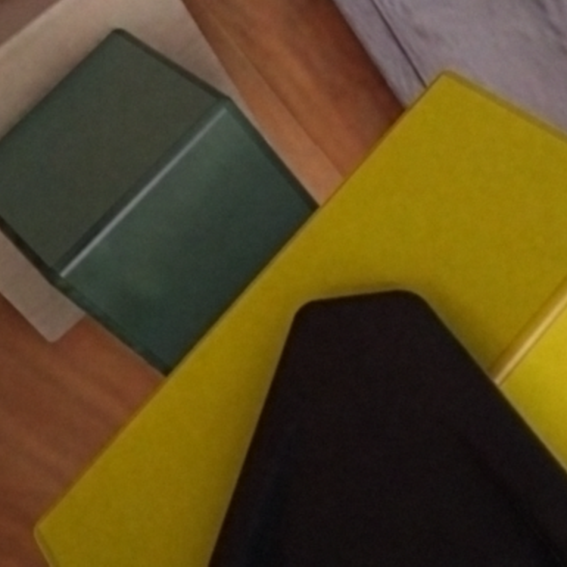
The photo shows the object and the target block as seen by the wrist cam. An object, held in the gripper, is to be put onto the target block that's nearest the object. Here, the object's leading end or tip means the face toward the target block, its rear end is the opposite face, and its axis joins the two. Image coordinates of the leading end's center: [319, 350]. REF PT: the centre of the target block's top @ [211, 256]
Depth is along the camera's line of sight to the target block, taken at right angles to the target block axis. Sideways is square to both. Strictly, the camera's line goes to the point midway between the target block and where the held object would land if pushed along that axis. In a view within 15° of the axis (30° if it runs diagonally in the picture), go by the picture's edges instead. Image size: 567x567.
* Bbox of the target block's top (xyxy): [44, 92, 348, 404]
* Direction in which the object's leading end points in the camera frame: [-0.58, -0.38, 0.72]
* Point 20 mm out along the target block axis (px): [305, 336]
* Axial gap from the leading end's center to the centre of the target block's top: 22.9 mm
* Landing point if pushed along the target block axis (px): [210, 257]
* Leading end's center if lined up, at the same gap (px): [320, 349]
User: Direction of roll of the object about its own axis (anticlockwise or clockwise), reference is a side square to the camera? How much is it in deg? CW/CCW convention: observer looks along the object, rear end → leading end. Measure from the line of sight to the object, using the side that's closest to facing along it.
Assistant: 3.1° anticlockwise
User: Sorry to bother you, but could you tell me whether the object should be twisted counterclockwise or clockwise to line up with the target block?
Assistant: Clockwise
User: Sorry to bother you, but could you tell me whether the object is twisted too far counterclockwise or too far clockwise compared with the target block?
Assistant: Counterclockwise
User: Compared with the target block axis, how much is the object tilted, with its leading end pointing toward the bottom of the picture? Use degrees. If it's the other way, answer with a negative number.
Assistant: -2.7
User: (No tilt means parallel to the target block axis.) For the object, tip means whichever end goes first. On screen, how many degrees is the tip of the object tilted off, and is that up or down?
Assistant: 2.7°, up
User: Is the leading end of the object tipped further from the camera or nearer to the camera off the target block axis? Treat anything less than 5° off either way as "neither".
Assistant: neither
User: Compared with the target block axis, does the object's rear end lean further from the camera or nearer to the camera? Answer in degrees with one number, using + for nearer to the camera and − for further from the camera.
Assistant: 1.0
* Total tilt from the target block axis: 2.9°
